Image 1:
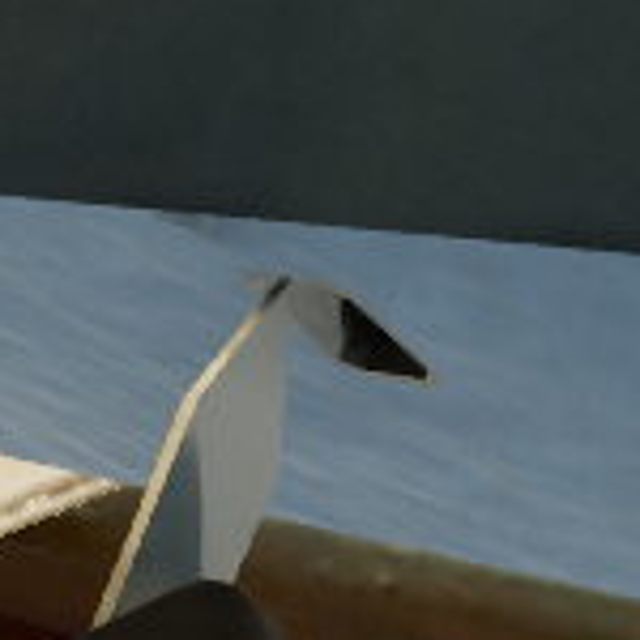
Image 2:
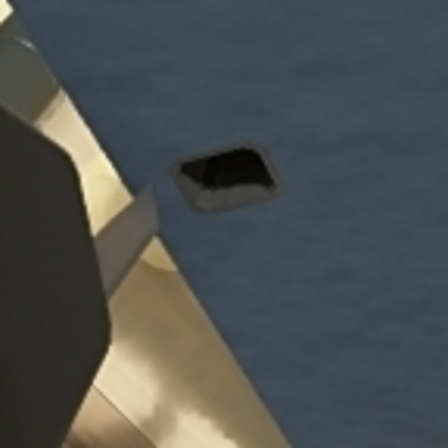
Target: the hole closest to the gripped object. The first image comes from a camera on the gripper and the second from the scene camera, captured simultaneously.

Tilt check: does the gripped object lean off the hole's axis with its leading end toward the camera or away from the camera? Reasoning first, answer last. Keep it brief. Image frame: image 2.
Leading end at (155, 185)
10 mm back along its center line: (114, 245)
If it were straight, that would be at (132, 263)
The difference has a component of 10.7 px toward the camera
At about 7.99 px/mm, that's 10.7 / 7.99 = 1.3 mm
Its tail end leans asin(1.3 / 10) = 7° that way, so its leading end points away from the camera
Answer: Away
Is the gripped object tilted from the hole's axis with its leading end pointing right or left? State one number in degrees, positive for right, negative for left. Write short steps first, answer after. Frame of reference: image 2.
Leading end at (155, 185)
10 mm back along its center line: (114, 245)
If it were straight, that would be at (132, 263)
The difference has a component of 21.2 px left
At about 11.85 px/mm, that's 21.2 / 11.85 = 1.8 mm
Its tail end leans asin(1.8 / 10) = 10° that way, so its leading end points right
Answer: 10
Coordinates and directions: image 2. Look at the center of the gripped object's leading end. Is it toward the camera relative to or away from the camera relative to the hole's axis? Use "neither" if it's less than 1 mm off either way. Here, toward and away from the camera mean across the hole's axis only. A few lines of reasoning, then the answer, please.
Image 2: leading end at (155, 185), hole at (226, 179)
Image 1: leading end at (286, 280), hole at (343, 330)
Let g be the gap along the axis, d the offset away from image 2's camera, and s the offset to the right in image 2
s ≈ -6.2 mm
In image 2 it looks 1.8 mm out along the axis: 0.67 g + 0.74 d + 0.04 s = 1.8
In image 1 it looks -0.8 mm out along the axis: 0.95 g + 0.07 d + 0.3 s = -0.8
Solving: g = 1.0 mm, d = 1.9 mm
Answer: Away
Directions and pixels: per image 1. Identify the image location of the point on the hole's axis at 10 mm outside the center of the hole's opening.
(248, 520)
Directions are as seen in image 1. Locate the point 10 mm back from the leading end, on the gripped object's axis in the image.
(210, 472)
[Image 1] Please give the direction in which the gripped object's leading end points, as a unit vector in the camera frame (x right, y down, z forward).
[0.35, -0.80, 0.49]
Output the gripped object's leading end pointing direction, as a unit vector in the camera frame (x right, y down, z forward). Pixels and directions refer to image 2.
[0.38, -0.53, 0.76]
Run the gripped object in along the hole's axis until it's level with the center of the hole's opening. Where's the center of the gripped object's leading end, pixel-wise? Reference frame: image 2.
(157, 178)
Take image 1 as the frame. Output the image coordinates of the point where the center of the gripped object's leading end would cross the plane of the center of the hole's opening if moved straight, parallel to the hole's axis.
(295, 261)
